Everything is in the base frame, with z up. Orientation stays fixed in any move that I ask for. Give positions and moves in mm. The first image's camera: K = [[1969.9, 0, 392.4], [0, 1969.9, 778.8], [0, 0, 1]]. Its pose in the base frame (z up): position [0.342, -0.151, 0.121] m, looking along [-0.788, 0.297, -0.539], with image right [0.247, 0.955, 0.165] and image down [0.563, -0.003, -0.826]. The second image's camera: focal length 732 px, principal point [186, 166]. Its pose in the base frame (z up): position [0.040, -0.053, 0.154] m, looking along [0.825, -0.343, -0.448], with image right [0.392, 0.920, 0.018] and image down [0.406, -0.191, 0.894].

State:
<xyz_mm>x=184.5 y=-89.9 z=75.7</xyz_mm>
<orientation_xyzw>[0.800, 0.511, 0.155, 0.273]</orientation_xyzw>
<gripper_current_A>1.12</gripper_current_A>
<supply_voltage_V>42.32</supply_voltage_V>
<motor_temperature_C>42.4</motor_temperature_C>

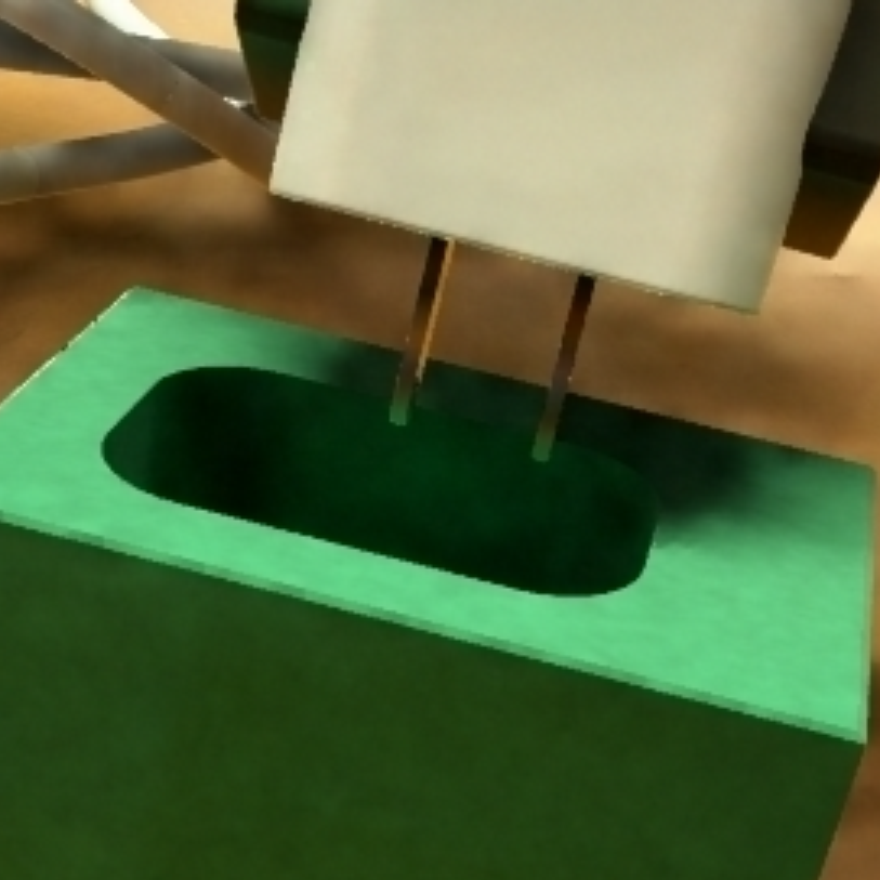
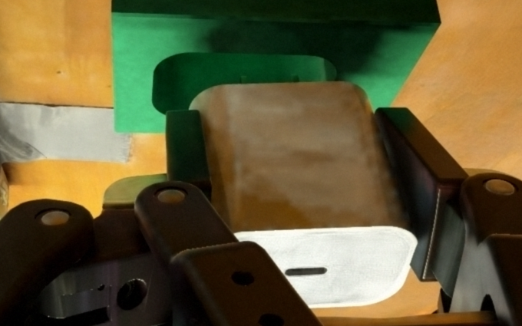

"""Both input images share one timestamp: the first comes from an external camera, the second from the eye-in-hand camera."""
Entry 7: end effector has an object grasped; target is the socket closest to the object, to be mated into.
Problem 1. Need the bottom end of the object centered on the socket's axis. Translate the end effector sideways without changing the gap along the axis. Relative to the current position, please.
x=3.3 y=-7.9 z=0.0

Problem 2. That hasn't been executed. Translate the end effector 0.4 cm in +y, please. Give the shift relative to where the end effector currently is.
x=0.0 y=4.0 z=0.0
